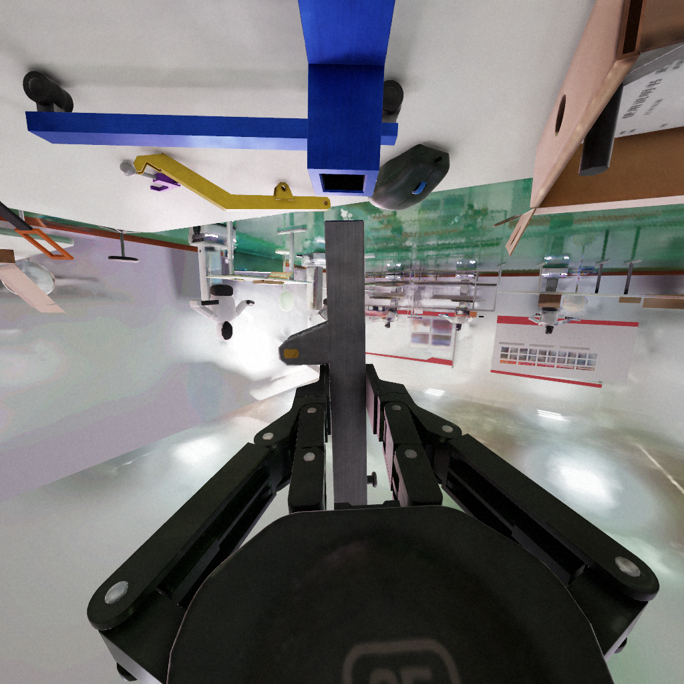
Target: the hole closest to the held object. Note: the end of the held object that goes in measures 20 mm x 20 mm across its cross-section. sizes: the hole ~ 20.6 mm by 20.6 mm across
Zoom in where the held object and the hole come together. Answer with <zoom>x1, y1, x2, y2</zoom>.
<zoom>200, 160, 450, 410</zoom>
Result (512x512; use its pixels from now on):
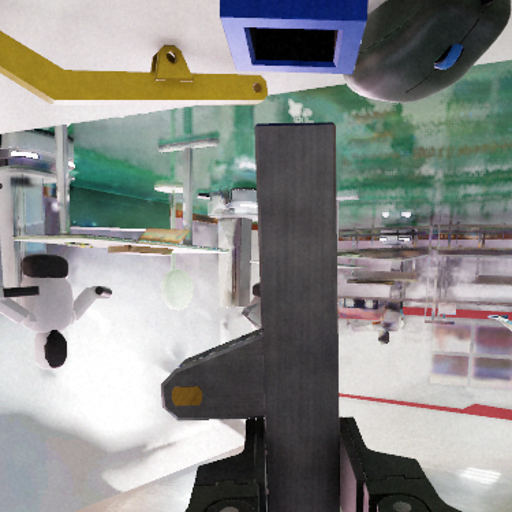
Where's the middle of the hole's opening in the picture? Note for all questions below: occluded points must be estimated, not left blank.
(293, 48)
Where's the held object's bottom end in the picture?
(293, 132)
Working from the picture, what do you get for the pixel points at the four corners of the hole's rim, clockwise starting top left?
(246, 28), (340, 30), (334, 66), (253, 64)
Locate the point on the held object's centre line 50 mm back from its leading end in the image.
(298, 324)
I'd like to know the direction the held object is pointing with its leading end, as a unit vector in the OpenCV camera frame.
[-0.03, -0.98, -0.17]
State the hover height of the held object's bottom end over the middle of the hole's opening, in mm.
18 mm
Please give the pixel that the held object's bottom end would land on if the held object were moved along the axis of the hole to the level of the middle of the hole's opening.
(295, 59)
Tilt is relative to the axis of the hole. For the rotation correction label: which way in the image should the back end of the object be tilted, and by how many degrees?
Left, 3°
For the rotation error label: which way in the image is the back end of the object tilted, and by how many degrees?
Right, 3°
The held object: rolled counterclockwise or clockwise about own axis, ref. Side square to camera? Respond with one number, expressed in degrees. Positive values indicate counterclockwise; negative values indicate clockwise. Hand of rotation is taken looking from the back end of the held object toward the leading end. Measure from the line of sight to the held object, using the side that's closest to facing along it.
-3
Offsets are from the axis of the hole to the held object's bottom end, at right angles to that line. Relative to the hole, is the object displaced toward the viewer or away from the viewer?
Away from the viewer
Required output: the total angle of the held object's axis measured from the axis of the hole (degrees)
3°
